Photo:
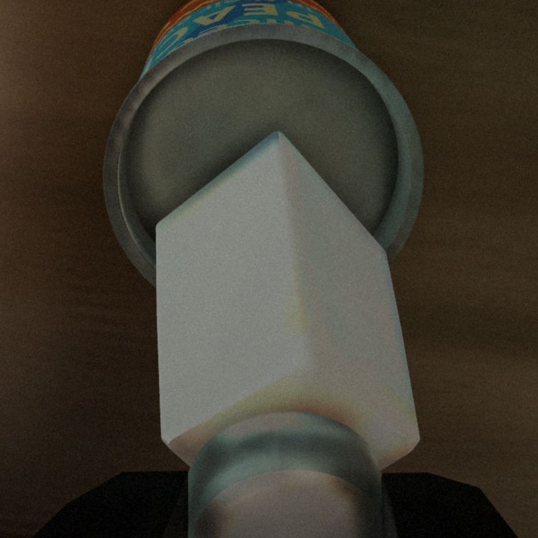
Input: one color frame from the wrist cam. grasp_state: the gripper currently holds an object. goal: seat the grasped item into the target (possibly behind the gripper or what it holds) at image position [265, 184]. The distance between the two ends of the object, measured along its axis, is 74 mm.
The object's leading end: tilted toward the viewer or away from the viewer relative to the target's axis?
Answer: Toward
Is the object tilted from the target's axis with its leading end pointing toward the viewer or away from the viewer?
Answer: Toward
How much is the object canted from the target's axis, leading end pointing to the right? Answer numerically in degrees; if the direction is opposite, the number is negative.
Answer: +1
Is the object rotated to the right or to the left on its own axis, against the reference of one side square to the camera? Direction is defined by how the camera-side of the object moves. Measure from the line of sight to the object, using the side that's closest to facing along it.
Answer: Left
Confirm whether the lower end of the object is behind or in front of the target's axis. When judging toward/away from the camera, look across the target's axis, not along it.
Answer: Behind
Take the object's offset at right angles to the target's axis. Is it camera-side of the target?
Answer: No.
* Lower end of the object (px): [271, 237]
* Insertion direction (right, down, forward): [-0.05, -0.36, 0.93]
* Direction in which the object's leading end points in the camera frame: [-0.05, -0.48, 0.87]
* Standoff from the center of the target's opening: 6.7 mm
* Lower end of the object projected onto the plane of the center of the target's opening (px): [269, 224]
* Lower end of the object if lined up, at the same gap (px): [266, 196]
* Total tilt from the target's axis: 8 deg
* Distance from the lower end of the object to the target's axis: 9.1 mm
